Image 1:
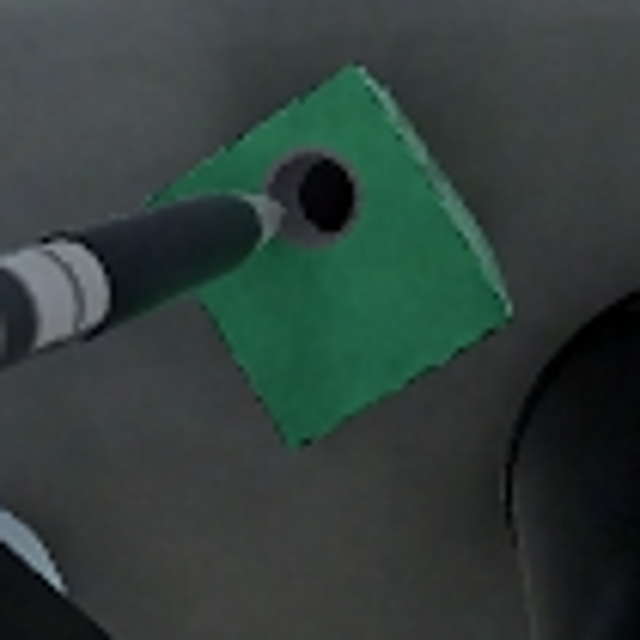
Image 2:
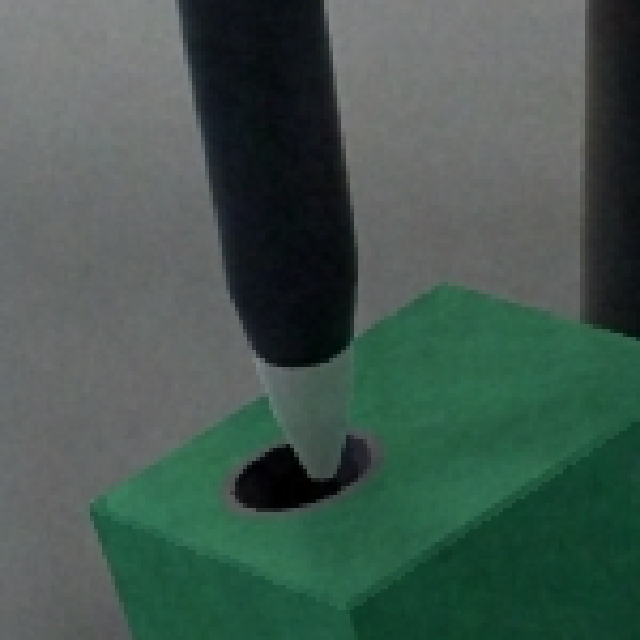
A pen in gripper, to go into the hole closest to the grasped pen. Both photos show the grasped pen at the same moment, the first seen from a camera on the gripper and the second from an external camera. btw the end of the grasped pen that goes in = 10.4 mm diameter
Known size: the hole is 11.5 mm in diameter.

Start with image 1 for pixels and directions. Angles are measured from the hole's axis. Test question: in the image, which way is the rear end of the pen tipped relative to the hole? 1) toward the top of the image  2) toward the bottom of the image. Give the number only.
2
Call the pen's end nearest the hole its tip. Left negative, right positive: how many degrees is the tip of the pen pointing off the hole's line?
14°
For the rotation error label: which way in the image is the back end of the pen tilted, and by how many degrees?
Left, 14°
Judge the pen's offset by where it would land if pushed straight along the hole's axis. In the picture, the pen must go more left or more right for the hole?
More right
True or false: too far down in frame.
True
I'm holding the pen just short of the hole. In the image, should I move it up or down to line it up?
up
